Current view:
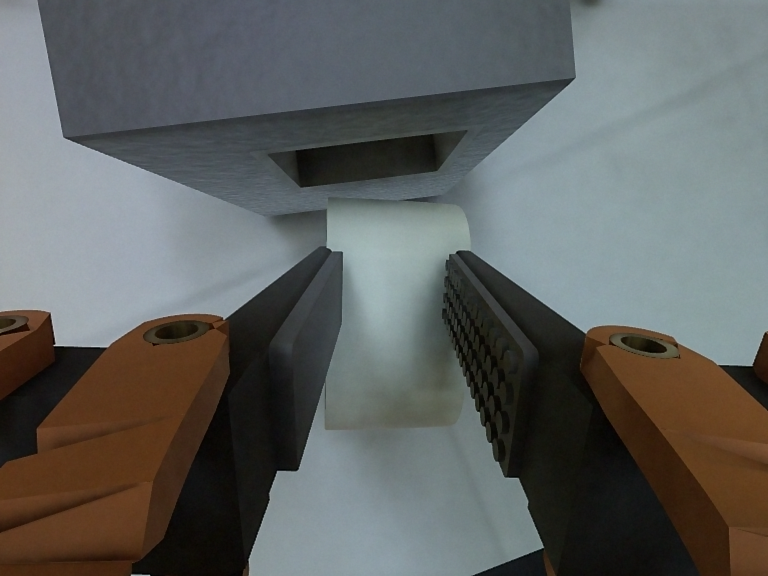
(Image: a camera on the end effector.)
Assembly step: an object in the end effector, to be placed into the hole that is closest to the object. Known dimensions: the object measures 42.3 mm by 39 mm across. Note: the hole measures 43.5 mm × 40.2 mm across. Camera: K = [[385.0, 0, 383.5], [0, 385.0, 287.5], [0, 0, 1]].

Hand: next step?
Swing the object's rear end 9° right, pivoting on its leading end. Twist it 7° counterclockwise, as seen from its rear end. Move the object 5.3 mm left and 24.8 mm to the near side. Then slide it straight in.
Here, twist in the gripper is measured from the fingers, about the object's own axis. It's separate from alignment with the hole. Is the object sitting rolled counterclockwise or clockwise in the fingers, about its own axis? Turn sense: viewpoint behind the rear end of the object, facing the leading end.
Clockwise
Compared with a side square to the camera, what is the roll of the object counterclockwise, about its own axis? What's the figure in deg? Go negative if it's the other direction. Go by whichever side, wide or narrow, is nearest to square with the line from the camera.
-10
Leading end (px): [391, 201]
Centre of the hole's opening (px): [368, 164]
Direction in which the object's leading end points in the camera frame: [0.03, -1.00, -0.09]
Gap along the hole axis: 6.8 mm
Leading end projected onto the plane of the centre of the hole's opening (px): [389, 180]
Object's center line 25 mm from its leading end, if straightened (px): [400, 276]
